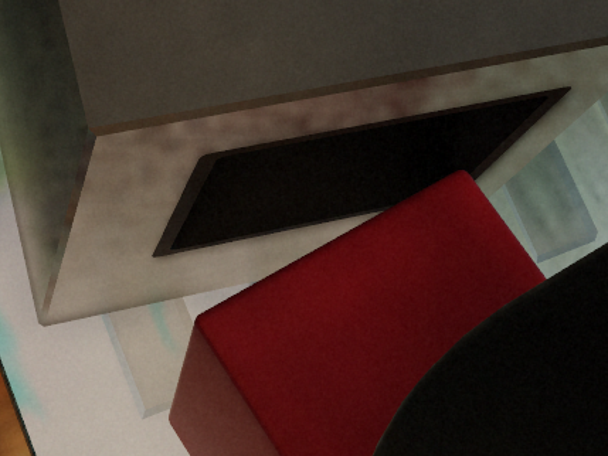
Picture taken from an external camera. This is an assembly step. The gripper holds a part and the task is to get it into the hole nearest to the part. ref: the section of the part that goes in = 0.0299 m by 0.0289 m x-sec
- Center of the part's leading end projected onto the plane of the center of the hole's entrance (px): (282, 199)
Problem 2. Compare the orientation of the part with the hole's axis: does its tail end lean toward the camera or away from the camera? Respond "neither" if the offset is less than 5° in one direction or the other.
neither
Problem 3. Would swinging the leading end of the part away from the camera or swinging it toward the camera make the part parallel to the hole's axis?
Toward
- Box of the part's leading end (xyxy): [164, 162, 464, 418]
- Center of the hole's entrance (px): (348, 177)
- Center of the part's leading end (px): (308, 295)
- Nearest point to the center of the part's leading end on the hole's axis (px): (375, 274)
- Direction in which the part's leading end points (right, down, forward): [-0.56, -0.77, 0.31]
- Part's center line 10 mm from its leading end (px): (365, 380)
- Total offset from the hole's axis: 7.0 mm
